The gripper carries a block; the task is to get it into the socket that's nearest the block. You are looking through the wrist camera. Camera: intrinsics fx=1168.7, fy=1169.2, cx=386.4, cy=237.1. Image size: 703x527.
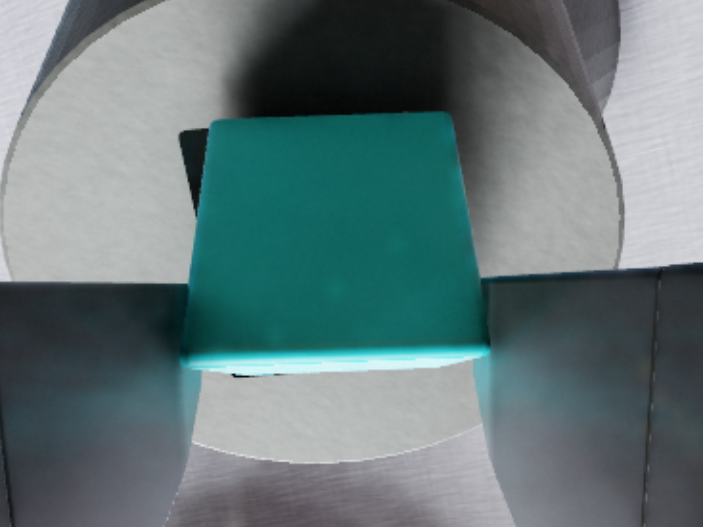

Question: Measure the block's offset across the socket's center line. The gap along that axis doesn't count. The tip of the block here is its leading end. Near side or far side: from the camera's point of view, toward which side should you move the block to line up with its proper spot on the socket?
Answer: Far side

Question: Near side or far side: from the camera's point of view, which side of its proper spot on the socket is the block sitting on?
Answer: Near side

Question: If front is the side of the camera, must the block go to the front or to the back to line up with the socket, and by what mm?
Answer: To the back, 3.9 mm.

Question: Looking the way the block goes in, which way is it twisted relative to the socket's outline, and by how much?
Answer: Clockwise, 4°

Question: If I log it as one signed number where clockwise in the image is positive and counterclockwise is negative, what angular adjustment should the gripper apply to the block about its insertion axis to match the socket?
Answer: -4°

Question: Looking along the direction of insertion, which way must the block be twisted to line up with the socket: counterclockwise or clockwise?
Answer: counterclockwise

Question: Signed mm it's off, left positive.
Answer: -2.7 mm

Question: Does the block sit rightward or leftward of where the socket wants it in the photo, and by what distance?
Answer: Rightward, 2.7 mm

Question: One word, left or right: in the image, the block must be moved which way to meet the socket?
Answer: left
